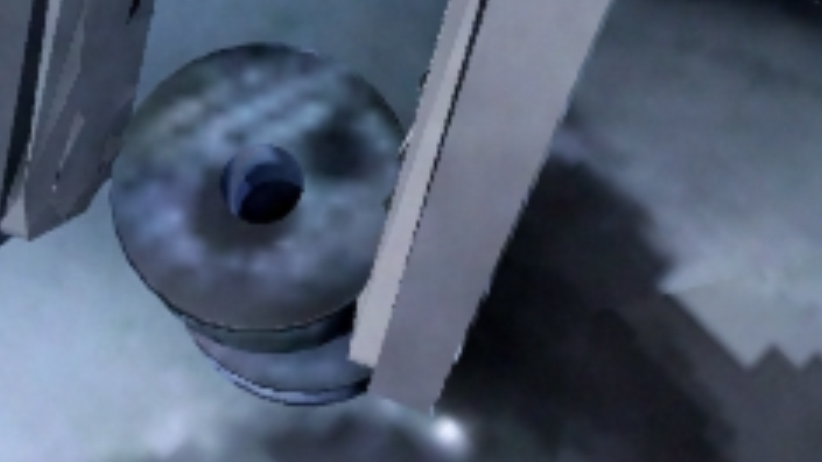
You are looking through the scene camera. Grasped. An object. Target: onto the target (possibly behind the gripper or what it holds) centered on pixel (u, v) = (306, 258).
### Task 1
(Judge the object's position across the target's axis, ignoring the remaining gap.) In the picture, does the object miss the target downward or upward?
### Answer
It misses upward in the picture.
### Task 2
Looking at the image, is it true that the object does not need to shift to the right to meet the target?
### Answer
No
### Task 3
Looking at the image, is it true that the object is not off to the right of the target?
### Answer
Yes
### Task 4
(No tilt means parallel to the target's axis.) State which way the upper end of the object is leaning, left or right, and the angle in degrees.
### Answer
Left, 4 degrees
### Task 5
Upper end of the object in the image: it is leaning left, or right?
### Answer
left
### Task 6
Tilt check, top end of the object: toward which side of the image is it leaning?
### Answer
Left
